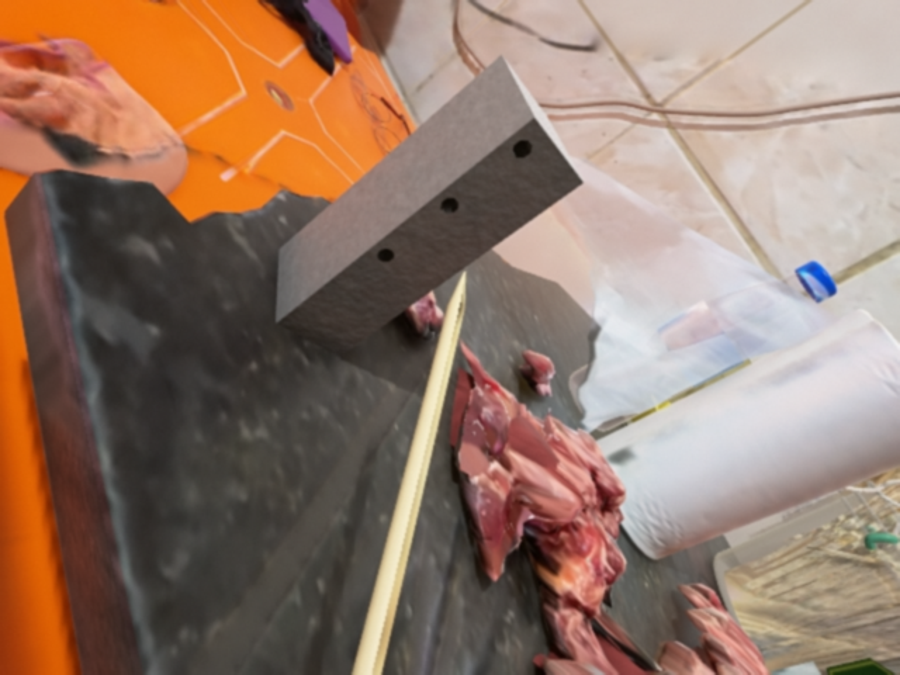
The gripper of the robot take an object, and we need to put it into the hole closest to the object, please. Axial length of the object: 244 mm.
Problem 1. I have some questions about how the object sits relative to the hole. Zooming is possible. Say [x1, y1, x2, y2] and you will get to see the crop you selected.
[370, 160, 570, 360]
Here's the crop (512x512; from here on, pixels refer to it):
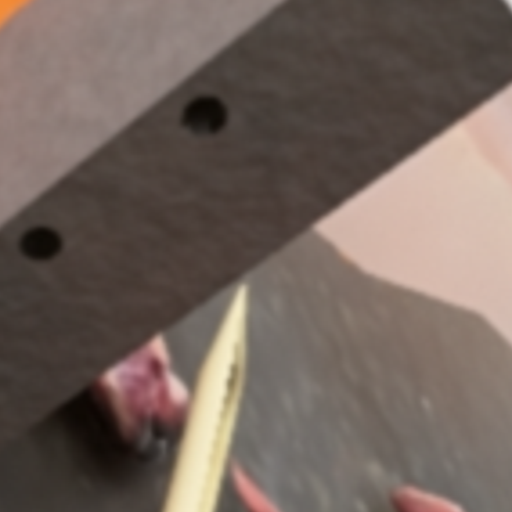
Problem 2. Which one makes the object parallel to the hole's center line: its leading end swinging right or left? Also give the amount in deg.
18 deg left
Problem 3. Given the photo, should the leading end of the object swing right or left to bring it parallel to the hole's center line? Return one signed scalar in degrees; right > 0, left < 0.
-18
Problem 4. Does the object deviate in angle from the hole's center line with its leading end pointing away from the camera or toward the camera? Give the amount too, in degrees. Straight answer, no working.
8 deg away
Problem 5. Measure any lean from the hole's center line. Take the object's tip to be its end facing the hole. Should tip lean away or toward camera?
toward
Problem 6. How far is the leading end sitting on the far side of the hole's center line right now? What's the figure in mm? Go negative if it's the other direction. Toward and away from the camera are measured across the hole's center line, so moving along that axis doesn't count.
2.7
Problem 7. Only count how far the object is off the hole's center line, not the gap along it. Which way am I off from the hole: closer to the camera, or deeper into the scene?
Deeper into the scene.
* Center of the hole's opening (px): (204, 116)
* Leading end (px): (243, 287)
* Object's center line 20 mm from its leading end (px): (214, 406)
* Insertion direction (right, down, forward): [-0.16, -0.75, 0.64]
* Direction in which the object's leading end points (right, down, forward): [0.17, -0.71, 0.68]
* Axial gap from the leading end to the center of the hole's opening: 28.9 mm
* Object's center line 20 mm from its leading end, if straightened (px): (277, 414)
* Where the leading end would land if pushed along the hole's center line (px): (202, 135)
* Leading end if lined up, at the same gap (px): (246, 268)
